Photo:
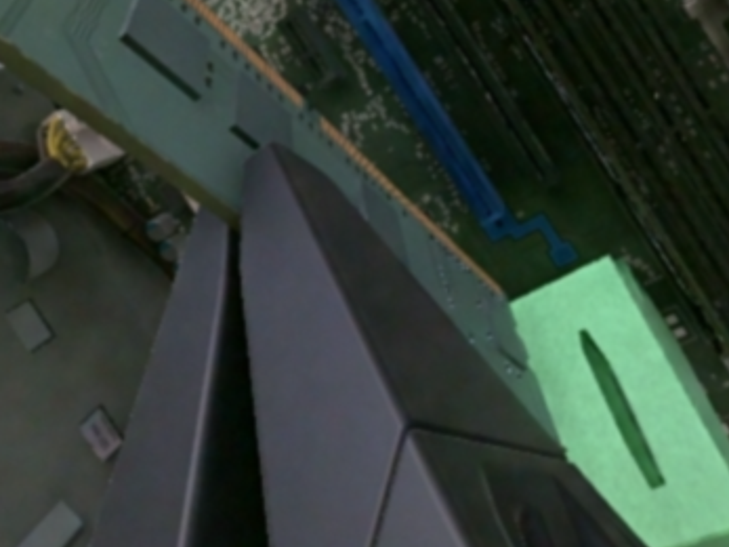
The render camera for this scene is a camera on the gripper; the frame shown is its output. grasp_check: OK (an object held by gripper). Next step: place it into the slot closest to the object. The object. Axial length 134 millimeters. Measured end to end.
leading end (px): [530, 365]
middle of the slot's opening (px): [616, 400]
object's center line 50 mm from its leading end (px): [368, 226]
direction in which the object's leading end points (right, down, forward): [0.61, 0.57, 0.55]
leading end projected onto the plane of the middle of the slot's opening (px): [581, 409]
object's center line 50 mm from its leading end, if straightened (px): [373, 228]
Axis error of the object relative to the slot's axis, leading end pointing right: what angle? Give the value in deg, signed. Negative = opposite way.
1
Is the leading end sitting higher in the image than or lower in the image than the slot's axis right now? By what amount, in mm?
0 mm
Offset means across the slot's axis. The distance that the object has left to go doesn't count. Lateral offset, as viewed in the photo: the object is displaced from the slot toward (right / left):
Left
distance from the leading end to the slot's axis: 7 mm
